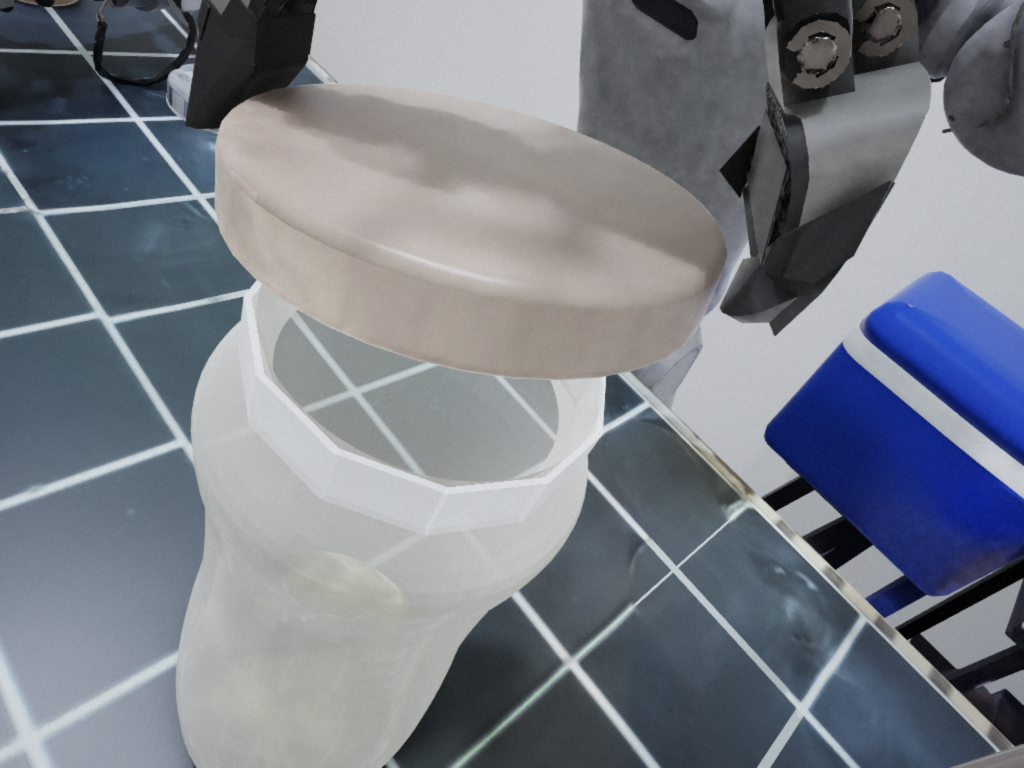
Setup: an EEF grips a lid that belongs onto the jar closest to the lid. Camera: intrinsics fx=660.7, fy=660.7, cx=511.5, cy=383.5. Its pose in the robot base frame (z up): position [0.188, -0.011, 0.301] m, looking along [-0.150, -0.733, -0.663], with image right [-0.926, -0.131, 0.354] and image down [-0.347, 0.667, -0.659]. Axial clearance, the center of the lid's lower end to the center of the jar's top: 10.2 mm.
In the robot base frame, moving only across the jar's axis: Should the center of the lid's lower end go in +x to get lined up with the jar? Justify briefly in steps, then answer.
Move right ≈ 1.4 mm, along [-1.00, 0.03, 0.00]
Move away from the camera ≈ -23.1 mm, along [-0.03, -1.00, 0.00]
x: 1.4 × -1.0 + -23.1 × -0.03 = -0.7 mm
Final answer: no

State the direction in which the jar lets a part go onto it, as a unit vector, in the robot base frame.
[0.00, 0.00, -1.00]

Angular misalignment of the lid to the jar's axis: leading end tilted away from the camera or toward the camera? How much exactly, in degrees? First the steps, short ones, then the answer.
If it were straight, the lid would be seen about 58° from end-on
It's seen about 66° from end-on
Its top leans 66 - 58 = 8° away from the camera, so its leading end points toward the camera
Final answer: 8 deg toward

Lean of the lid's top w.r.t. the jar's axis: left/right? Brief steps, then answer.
Leading end at (473,241)
10 mm back along its center line: (482,199)
If it were straight, that would be at (487,204)
The difference has a component of 6.6 px left
At about 4.65 px/mm, that's 6.6 / 4.65 = 1.4 mm
Its top leans asin(1.4 / 10) = 8° that way, so its leading end points right
Final answer: left

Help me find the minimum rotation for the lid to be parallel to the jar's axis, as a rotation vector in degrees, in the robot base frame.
[-8, -8, 0]

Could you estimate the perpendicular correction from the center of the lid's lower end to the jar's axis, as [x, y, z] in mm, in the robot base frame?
[-0.7, 23.2, 0.0]

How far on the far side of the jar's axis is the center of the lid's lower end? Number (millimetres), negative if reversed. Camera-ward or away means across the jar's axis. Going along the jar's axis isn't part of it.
23.1

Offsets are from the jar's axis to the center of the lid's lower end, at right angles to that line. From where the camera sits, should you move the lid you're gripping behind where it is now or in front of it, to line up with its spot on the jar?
In front

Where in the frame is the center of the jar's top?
(441,336)

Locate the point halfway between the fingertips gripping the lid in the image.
(468,263)

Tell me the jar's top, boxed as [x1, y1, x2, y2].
[244, 223, 604, 493]

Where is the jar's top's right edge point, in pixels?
(608,403)

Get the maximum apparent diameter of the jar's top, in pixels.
377

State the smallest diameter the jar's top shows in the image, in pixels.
244

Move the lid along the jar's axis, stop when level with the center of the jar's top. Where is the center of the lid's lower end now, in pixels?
(459,275)
